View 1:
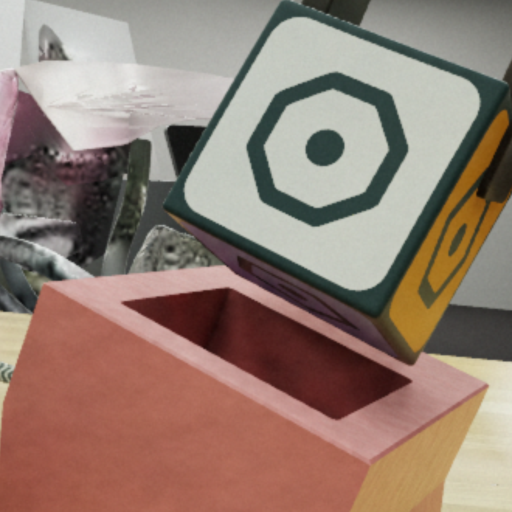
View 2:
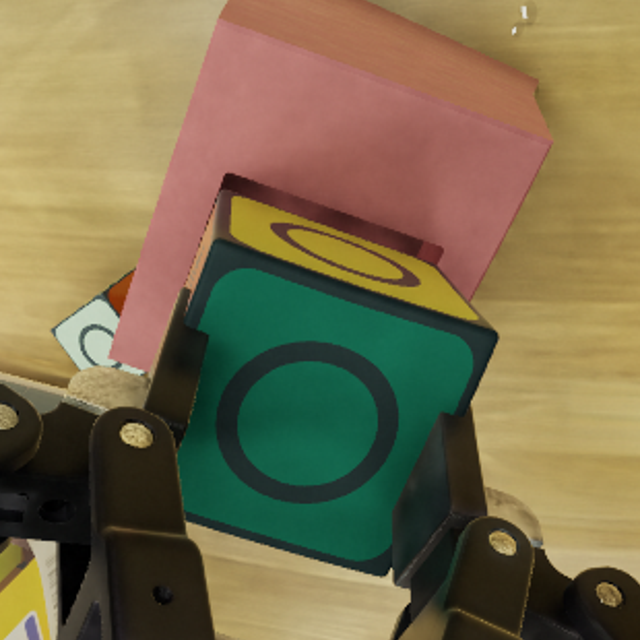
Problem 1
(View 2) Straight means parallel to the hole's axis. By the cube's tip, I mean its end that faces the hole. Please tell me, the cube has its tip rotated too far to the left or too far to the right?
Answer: Too far to the left.
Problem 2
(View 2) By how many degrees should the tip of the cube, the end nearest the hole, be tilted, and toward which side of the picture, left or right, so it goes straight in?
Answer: 5.6° to the right
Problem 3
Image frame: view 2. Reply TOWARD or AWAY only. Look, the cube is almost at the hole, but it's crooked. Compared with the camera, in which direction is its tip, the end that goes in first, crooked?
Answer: AWAY
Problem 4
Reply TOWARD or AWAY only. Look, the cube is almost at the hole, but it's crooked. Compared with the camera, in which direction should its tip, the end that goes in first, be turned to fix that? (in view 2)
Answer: TOWARD
